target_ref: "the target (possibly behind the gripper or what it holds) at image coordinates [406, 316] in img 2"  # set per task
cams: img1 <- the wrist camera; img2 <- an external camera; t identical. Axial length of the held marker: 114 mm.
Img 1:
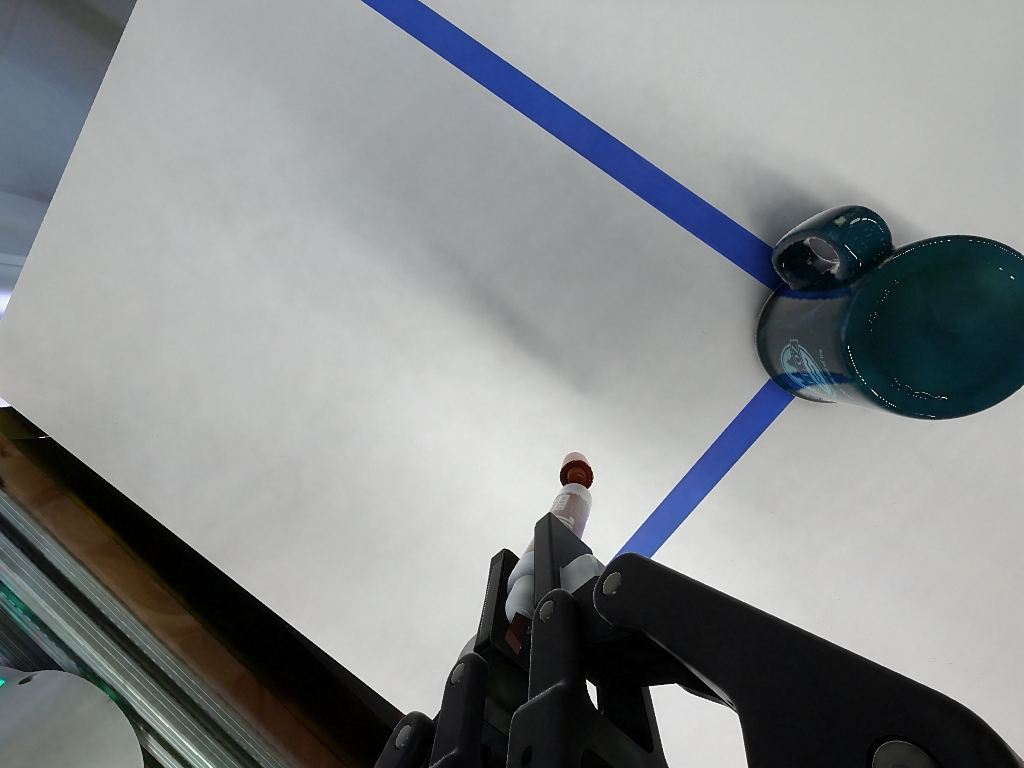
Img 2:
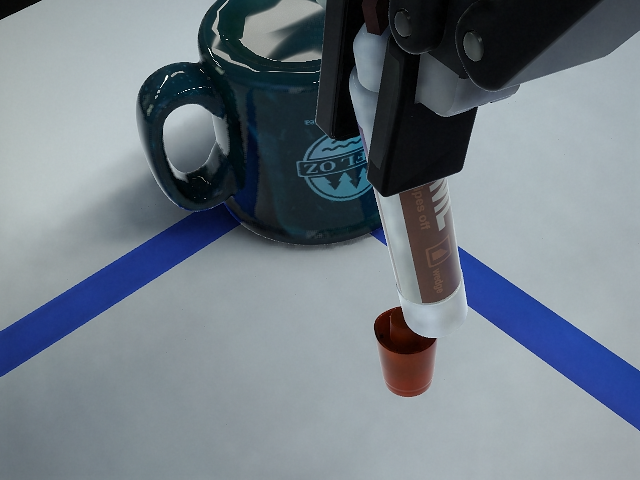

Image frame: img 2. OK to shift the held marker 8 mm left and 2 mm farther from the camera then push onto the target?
Not yet. Swing the held marker's back end 6 deg right and 8 deg farther from the camera, pivoting on its leading end. Then make that move, and push it straight on.

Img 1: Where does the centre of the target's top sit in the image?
[576, 480]

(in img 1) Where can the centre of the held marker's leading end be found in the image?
[575, 499]

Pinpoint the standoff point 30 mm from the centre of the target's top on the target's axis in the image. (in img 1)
[578, 504]

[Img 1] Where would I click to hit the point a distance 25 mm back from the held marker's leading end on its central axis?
[567, 516]

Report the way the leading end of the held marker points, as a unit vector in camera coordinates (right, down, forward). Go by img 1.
[0.29, -0.03, 0.96]

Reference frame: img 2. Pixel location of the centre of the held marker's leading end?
[435, 310]

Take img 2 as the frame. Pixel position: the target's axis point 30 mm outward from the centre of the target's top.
[403, 242]

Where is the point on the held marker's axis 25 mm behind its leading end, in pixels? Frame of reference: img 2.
[425, 259]

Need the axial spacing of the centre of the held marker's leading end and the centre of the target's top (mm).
5

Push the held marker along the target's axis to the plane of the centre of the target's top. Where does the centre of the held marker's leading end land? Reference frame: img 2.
[435, 322]

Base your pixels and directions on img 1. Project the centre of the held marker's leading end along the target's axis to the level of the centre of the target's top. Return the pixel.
[574, 496]

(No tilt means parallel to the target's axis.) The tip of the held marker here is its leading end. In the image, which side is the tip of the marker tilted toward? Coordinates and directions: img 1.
Right
